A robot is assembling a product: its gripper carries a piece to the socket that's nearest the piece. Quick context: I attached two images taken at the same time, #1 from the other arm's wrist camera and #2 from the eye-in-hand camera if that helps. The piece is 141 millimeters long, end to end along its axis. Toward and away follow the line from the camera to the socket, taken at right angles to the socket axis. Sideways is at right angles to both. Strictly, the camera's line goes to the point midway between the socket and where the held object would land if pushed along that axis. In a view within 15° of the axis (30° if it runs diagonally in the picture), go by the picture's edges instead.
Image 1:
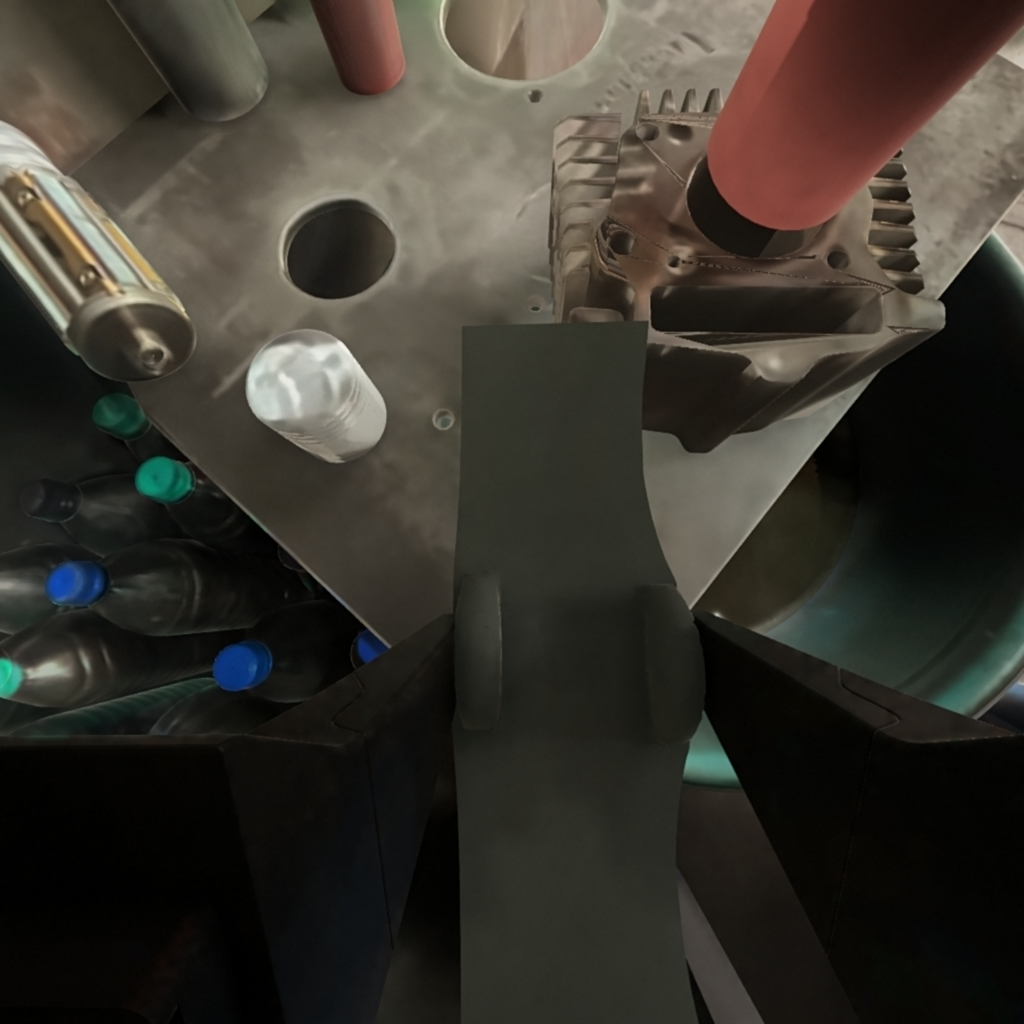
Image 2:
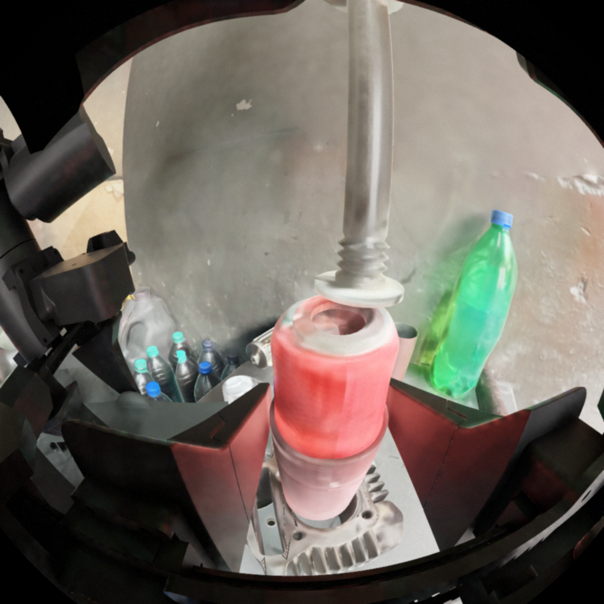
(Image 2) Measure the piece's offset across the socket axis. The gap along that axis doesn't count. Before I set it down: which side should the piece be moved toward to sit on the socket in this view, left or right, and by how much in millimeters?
Right, 5.6 millimeters
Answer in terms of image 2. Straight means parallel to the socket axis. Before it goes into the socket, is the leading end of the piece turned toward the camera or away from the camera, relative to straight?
away
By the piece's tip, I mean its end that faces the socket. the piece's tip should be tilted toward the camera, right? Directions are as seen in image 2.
yes
